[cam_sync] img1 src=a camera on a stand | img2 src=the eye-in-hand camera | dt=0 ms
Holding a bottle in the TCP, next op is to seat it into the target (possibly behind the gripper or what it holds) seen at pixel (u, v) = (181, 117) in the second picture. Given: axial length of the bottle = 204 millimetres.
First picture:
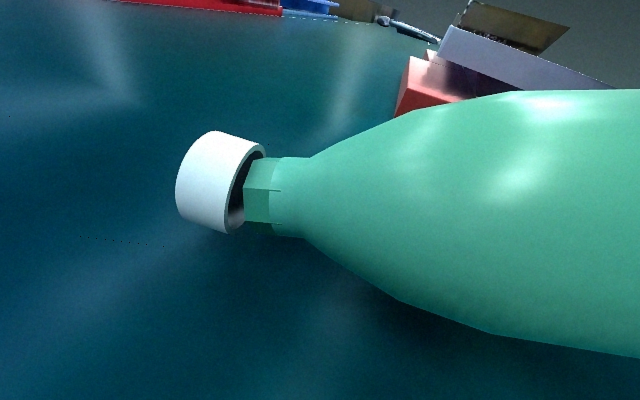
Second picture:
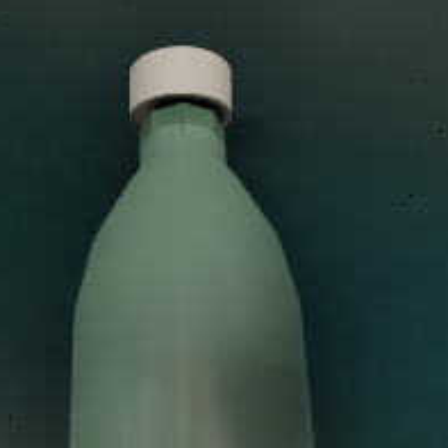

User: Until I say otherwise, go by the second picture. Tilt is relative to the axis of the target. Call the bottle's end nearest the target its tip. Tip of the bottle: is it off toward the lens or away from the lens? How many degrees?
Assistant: Away from the lens, 17°
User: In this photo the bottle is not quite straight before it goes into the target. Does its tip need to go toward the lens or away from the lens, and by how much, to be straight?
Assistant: Toward the lens, 17°
